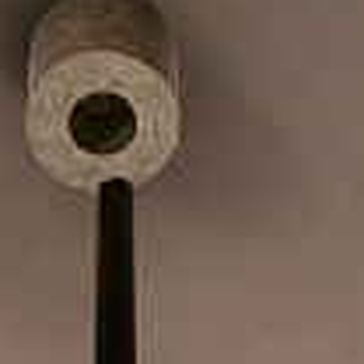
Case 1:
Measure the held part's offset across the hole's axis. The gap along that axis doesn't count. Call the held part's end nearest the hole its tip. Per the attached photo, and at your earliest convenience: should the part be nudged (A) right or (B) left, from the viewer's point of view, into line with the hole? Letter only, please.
B
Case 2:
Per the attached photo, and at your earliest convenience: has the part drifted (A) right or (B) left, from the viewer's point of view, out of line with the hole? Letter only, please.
A
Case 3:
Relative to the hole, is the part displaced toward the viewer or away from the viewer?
Away from the viewer
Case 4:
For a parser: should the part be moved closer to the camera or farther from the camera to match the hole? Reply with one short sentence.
It should be moved closer to the camera.
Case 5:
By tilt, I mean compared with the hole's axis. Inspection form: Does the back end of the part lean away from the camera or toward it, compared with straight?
The back end leans 2° away from the camera.
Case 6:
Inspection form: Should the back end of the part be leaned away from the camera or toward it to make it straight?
The back end should be leaned 2° toward the camera.
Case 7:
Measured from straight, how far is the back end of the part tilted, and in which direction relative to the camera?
2°, away from the camera
